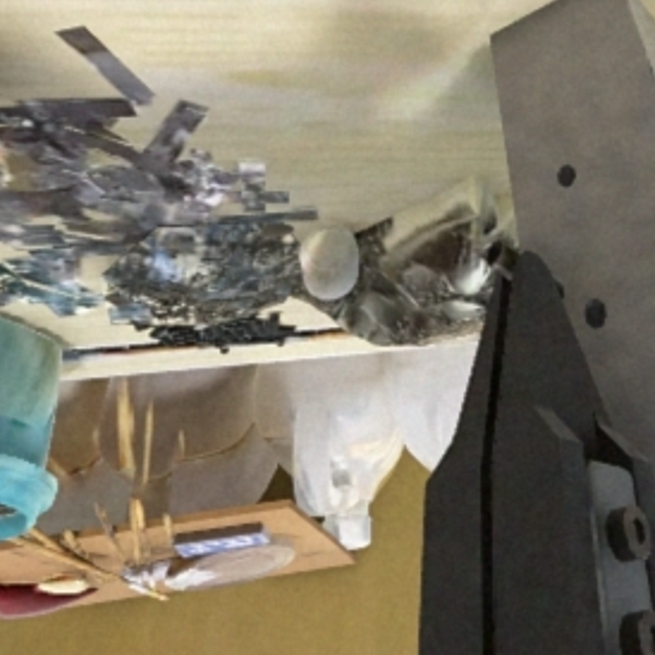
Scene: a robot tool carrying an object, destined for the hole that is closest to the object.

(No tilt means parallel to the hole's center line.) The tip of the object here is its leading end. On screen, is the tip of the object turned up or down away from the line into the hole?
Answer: down

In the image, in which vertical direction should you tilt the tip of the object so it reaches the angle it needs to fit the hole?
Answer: Up

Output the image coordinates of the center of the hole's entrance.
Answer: (595, 313)

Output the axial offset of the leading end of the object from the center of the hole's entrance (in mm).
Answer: 16.6 mm

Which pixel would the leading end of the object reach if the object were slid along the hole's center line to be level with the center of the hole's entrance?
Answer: (595, 313)

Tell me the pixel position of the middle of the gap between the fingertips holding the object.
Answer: (522, 246)

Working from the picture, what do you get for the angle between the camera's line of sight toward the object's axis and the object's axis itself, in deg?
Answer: 52°

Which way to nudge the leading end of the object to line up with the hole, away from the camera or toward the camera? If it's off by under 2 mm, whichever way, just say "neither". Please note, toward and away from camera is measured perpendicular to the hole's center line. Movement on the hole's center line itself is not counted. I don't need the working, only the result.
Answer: neither

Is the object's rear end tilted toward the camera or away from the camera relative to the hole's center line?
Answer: away

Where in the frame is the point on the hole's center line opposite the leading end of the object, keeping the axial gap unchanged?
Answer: (555, 294)

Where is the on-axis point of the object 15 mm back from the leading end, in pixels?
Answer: (499, 256)

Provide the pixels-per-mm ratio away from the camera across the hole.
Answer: 4.5

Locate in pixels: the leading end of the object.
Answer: (556, 294)
